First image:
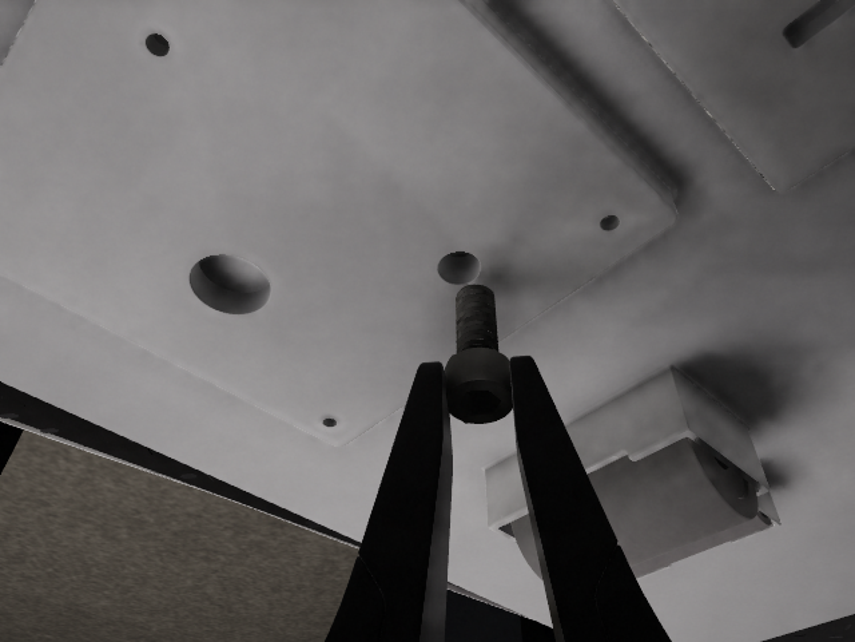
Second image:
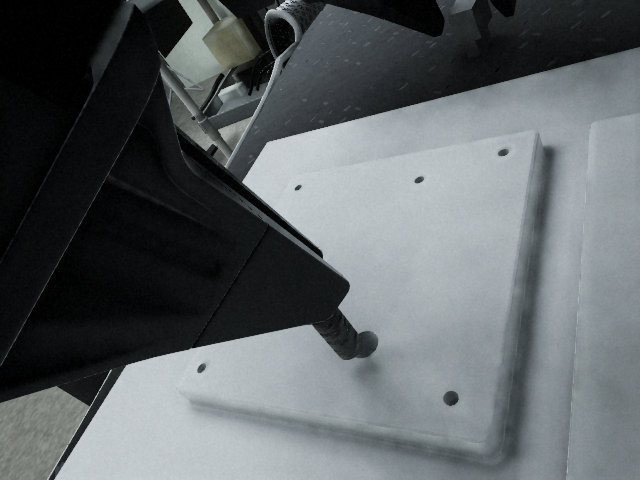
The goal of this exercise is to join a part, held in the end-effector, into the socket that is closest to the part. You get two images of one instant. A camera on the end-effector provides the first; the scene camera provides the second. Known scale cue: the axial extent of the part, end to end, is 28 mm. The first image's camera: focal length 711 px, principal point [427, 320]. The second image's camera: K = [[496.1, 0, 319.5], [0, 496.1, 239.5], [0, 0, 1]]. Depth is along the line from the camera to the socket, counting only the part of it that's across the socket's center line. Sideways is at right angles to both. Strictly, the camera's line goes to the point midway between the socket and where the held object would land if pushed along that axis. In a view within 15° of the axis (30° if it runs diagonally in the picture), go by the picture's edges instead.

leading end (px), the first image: [475, 297]
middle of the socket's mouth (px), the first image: [459, 268]
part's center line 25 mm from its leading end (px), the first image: [479, 389]
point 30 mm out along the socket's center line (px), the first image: [462, 377]
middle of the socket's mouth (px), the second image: [363, 344]
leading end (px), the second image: [350, 347]
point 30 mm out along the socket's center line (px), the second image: [312, 281]
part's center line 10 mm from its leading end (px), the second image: [334, 327]
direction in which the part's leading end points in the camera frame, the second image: [0.48, 0.66, 0.58]
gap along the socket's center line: 5 mm
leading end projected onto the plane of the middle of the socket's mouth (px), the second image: [359, 357]
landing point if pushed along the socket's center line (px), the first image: [474, 279]
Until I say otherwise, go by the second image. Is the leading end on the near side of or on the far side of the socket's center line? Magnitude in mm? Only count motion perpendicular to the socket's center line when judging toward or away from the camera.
near side, 3 mm
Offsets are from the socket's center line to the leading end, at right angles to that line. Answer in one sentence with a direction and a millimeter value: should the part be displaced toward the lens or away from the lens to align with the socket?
It should be displaced 3 mm away from the lens.
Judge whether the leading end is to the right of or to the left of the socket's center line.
left
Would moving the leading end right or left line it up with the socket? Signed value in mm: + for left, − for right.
-4
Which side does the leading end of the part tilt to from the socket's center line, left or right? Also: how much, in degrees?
left, 1°
